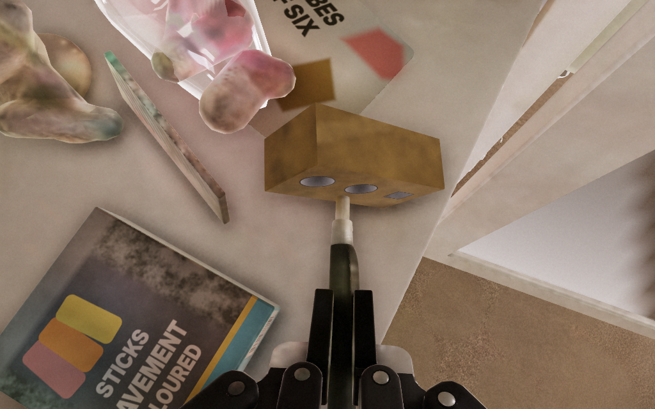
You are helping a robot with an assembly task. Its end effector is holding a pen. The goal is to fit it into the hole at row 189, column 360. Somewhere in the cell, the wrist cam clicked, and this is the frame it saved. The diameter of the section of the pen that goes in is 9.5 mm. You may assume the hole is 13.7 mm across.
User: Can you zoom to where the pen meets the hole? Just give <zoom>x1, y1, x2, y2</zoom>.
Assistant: <zoom>280, 170, 400, 290</zoom>
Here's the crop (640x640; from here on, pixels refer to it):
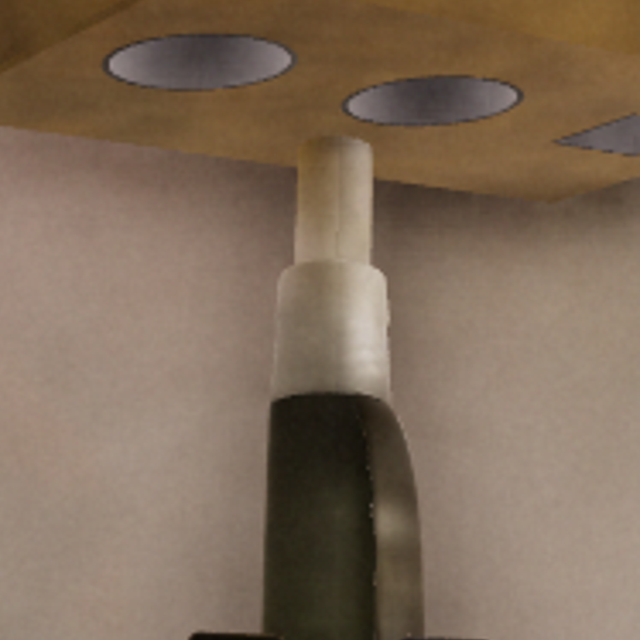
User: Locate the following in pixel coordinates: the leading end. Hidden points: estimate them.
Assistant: (335, 147)
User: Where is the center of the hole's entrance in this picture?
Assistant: (432, 102)
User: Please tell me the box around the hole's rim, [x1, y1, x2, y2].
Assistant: [347, 77, 517, 124]
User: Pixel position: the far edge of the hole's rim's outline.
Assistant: (431, 124)
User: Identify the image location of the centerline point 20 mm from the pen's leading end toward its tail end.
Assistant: (333, 380)
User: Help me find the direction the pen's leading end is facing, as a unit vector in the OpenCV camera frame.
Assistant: [0.02, -0.94, 0.35]
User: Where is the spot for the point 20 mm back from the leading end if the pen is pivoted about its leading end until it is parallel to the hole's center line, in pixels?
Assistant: (347, 385)
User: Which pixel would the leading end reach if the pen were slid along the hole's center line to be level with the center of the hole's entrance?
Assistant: (333, 120)
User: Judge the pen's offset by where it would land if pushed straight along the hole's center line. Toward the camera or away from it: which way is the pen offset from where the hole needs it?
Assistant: Away
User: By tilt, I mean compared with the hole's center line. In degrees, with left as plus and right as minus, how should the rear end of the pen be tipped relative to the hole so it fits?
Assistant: -3°
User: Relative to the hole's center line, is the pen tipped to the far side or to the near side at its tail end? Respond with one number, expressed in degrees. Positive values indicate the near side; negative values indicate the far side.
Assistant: 7
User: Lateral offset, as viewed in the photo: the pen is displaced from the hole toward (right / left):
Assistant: Left
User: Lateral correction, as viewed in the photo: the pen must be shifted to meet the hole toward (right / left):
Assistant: Right
